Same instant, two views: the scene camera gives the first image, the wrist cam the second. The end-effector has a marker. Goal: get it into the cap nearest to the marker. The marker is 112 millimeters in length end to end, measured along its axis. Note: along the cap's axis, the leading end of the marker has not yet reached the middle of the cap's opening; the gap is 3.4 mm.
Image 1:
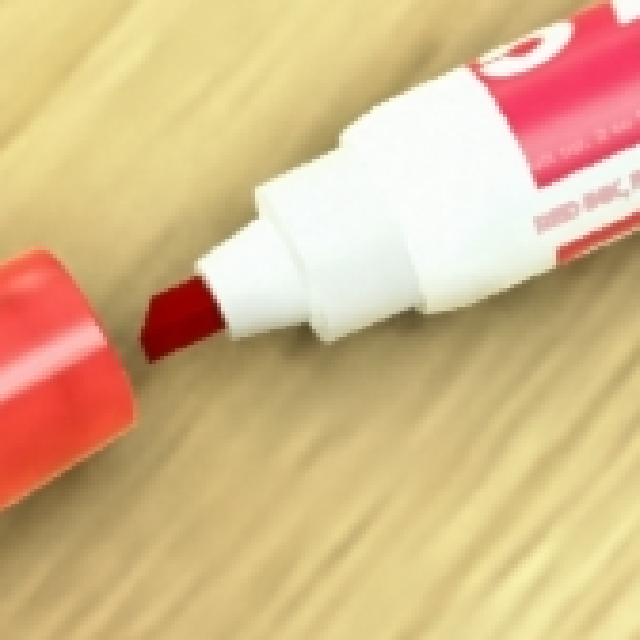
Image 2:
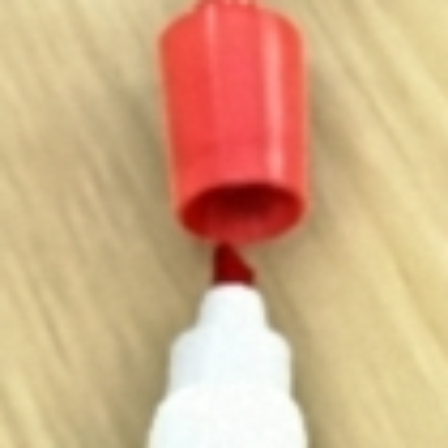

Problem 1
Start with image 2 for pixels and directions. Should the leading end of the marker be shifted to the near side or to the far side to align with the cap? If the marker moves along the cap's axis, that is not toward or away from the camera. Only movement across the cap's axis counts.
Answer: near side
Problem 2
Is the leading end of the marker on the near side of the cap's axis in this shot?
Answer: no
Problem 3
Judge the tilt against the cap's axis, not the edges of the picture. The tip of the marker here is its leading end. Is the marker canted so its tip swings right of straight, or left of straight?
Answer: Right
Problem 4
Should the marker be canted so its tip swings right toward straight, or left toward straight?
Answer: Left
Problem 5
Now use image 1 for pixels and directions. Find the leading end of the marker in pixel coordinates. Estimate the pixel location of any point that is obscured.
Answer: (137, 343)
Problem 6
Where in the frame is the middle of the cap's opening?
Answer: (87, 335)
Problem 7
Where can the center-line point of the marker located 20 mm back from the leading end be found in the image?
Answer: (381, 232)
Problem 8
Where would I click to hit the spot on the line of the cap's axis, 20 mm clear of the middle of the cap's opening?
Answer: (321, 208)
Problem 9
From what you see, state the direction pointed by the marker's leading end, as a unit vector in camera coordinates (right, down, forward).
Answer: [-0.90, 0.41, -0.17]
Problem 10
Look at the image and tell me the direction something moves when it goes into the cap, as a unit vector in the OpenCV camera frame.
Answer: [-0.86, 0.47, -0.23]
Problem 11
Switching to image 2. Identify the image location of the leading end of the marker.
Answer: (228, 249)
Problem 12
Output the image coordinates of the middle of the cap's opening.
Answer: (241, 213)
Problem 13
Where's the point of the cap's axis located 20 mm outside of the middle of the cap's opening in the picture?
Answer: (252, 371)
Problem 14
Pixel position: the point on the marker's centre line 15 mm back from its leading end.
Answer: (224, 366)
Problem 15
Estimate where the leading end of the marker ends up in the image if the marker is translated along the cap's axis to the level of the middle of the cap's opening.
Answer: (226, 224)
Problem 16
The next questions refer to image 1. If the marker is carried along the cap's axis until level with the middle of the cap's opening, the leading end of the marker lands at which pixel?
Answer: (98, 364)
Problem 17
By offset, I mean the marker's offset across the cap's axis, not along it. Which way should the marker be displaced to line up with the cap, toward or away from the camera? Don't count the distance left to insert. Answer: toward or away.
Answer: toward
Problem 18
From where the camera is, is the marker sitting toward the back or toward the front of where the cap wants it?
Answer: back
